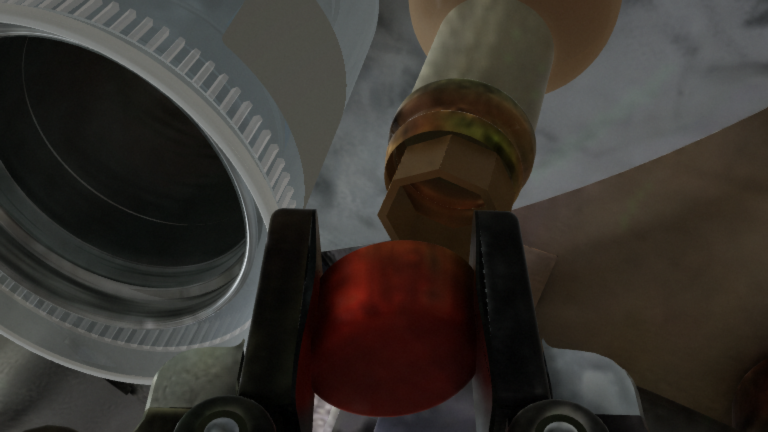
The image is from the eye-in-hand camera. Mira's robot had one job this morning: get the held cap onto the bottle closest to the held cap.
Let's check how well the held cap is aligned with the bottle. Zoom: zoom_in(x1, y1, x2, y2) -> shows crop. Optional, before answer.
zoom_in(290, 72, 650, 432)
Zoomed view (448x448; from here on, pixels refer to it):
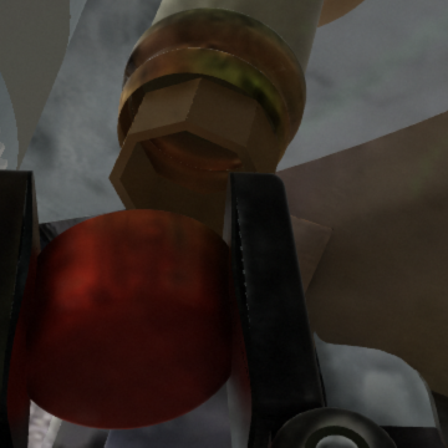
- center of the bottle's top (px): (188, 187)
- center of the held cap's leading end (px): (130, 283)
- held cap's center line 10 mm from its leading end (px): (132, 344)
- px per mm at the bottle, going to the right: 7.7
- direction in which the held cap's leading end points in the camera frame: [-0.01, -0.64, 0.77]
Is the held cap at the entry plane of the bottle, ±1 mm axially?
no
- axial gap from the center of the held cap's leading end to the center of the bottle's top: 16 mm
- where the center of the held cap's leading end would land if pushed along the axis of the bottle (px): (160, 201)
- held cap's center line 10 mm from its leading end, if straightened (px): (109, 342)
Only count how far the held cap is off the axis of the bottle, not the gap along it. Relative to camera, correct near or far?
Near
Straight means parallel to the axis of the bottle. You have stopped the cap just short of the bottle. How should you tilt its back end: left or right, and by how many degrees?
Left, 15°
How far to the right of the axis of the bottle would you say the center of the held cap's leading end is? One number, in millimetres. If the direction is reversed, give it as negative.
-3
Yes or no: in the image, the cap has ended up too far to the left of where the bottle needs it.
Yes
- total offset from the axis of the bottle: 5 mm
